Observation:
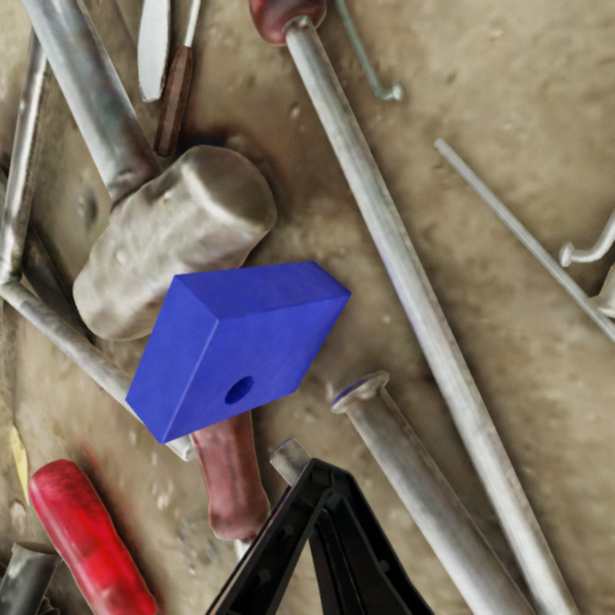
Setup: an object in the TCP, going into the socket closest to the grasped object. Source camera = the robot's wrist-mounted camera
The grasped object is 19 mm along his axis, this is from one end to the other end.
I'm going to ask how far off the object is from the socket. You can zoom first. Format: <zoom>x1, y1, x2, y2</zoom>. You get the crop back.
<zoom>160, 320, 330, 490</zoom>
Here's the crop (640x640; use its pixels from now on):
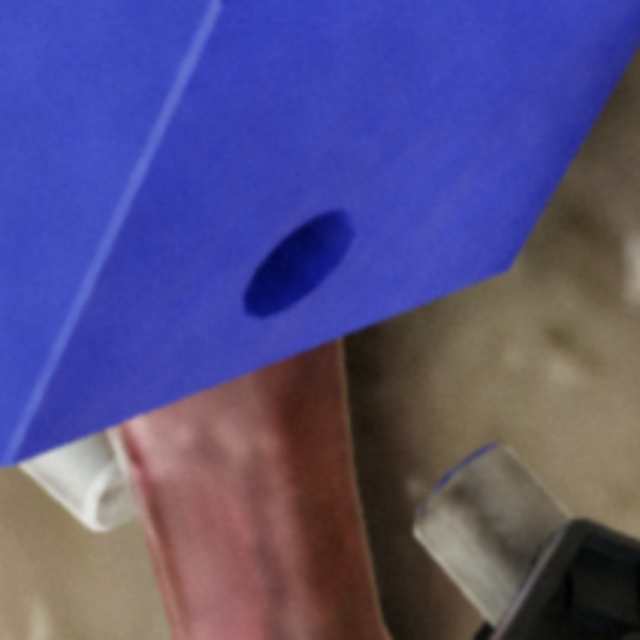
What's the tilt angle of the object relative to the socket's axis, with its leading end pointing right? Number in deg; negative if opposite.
1.3
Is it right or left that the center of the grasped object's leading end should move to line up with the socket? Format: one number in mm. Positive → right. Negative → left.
3
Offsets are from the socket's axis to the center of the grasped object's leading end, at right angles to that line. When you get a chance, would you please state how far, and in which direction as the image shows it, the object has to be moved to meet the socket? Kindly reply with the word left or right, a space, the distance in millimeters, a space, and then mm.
right 3 mm
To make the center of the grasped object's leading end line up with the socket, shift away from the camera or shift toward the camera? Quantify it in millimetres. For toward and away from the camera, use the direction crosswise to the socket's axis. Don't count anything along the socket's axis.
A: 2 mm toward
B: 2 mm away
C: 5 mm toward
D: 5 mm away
A
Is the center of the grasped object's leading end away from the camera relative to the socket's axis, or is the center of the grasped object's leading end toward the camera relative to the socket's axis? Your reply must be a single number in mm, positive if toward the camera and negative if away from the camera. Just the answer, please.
-2
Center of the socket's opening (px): (300, 264)
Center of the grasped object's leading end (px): (456, 484)
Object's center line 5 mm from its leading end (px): (498, 531)
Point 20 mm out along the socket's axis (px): (459, 434)
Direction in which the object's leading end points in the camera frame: [-0.66, -0.64, 0.39]
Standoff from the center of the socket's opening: 22 mm
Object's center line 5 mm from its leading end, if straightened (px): (498, 529)
